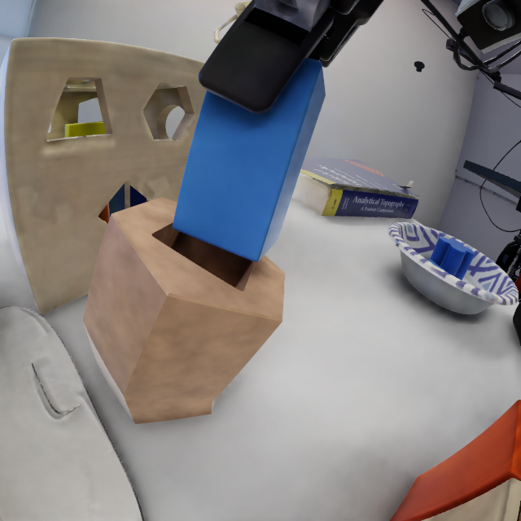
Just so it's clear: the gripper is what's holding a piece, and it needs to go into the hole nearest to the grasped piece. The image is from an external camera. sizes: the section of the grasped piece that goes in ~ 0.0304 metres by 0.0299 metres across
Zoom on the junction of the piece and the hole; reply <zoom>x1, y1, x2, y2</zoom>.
<zoom>50, 40, 350, 340</zoom>
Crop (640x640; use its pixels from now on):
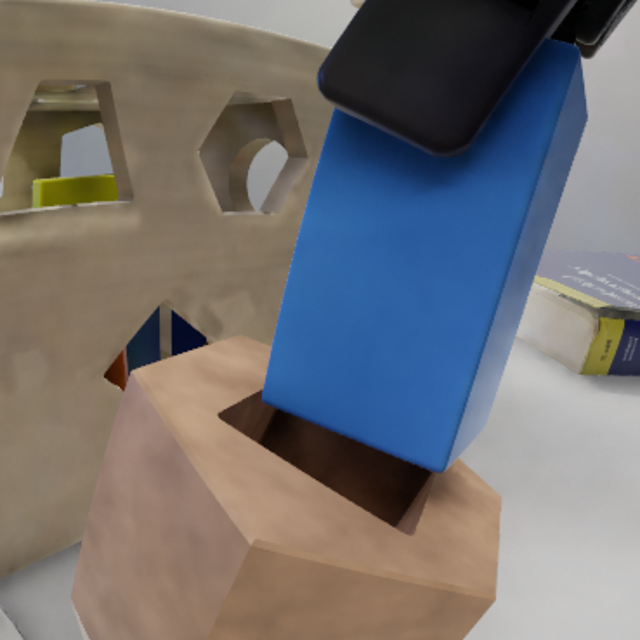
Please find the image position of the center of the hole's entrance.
(343, 441)
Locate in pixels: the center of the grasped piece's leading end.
(383, 417)
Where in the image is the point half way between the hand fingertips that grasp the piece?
(410, 153)
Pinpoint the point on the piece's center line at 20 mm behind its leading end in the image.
(417, 299)
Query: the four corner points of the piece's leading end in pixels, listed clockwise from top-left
(257, 403), (342, 374), (486, 429), (441, 478)
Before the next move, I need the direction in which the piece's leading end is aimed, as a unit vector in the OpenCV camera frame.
[-0.30, 0.88, 0.36]
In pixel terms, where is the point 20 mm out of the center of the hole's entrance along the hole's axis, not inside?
(407, 331)
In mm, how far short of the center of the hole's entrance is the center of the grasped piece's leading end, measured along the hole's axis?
4 mm
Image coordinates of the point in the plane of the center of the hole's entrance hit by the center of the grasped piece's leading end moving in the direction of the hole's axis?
(370, 438)
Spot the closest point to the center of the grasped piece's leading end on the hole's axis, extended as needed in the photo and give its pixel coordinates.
(356, 418)
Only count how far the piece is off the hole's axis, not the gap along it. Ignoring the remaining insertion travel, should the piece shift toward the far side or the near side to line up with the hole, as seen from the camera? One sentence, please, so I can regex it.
It should shift toward the near side.
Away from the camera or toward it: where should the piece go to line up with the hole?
Toward it
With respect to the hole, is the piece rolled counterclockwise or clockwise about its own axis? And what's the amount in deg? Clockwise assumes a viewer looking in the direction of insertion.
10° clockwise
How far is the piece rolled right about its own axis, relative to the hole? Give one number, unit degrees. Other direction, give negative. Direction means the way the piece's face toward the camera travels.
-10
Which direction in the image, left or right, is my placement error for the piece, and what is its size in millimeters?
Right, 4 mm
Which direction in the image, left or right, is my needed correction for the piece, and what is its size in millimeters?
Left, 4 mm
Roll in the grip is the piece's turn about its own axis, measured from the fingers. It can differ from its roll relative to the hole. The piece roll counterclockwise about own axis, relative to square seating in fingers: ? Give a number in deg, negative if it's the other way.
-10
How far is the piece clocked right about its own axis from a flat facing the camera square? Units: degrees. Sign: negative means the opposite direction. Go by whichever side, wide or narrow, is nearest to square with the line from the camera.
-18
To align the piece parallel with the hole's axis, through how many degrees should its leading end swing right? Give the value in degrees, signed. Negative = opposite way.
-14
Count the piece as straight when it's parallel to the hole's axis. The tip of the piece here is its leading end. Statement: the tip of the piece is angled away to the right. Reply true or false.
true
